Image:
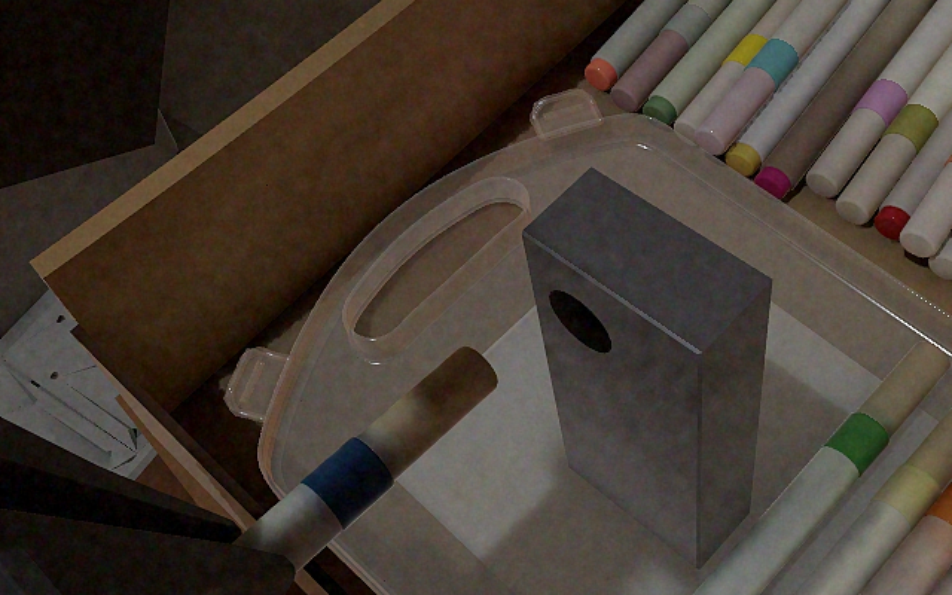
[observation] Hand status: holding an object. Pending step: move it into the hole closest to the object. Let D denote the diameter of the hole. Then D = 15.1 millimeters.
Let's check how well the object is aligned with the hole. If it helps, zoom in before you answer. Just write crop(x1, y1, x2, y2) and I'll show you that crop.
crop(260, 160, 630, 530)
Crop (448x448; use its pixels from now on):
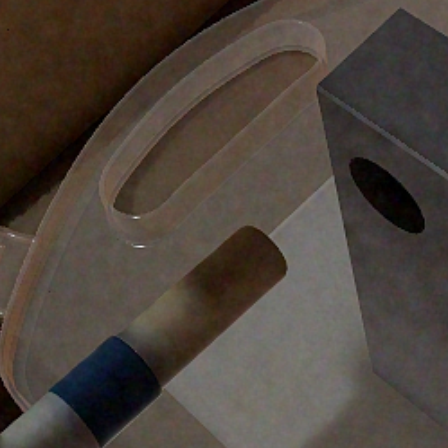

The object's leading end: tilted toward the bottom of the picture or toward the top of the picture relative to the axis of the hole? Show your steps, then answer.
Leading end at (266, 248)
30 mm back along its center line: (116, 382)
If it were straight, that would be at (119, 390)
The difference has a component of 7.7 px toward the top of the picture
At about 7.13 px/mm, that's 7.7 / 7.13 = 1.1 mm
Its back end leans asin(1.1 / 30) = 2° that way, so its leading end points toward the bottom of the picture
Answer: down

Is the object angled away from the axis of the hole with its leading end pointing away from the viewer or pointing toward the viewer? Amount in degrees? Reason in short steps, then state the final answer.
Leading end at (266, 248)
30 mm back along its center line: (116, 382)
If it were straight, that would be at (119, 390)
The difference has a component of 2.5 px toward the viewer
At about 1.0 px/mm, that's 2.5 / 1.0 = 2.5 mm
Its back end leans asin(2.5 / 30) = 5° that way, so its leading end points away from the viewer
Answer: 5° away

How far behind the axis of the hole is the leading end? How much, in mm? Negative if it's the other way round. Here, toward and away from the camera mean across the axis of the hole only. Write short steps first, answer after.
Leading end at (266, 248), hole at (386, 195)
Gap along the axis ≈ 18.3 mm
Pushed straight in, it lands at (350, 167)
Its miss has a component of 6.3 px away from the viewer
Scale that way ≈ 2.36 px/mm
Offset = 6.3 / 2.36 = 2.7 mm
Answer: 2.7

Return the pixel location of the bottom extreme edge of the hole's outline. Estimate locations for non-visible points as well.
(422, 232)

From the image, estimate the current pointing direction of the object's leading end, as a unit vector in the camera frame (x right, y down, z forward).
[0.70, -0.60, 0.39]

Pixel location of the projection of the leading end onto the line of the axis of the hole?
(303, 278)
